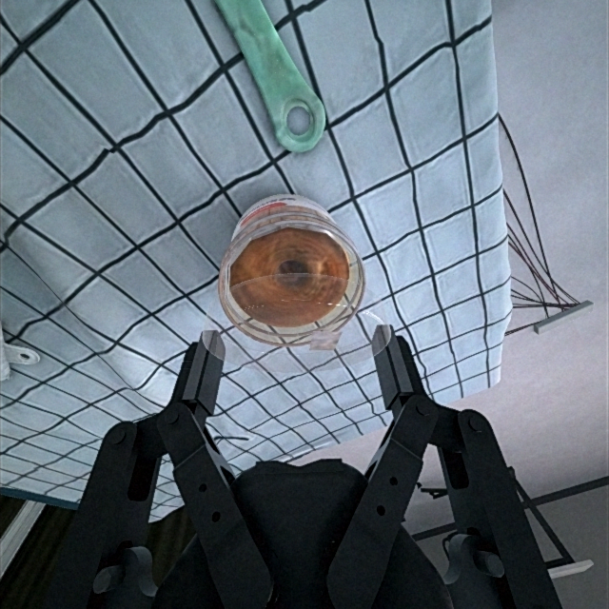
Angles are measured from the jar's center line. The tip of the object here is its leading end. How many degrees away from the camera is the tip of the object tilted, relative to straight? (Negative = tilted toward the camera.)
-23.3°

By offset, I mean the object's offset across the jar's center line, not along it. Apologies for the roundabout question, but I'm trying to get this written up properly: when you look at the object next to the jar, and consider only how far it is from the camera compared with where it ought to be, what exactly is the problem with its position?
It's too far from the camera

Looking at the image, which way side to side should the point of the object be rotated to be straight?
Left

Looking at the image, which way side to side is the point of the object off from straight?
Right

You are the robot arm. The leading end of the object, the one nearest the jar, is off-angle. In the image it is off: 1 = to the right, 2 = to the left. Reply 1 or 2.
1

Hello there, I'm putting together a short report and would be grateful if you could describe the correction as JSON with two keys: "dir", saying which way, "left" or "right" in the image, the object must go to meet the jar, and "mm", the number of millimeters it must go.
{"dir": "right", "mm": 1}
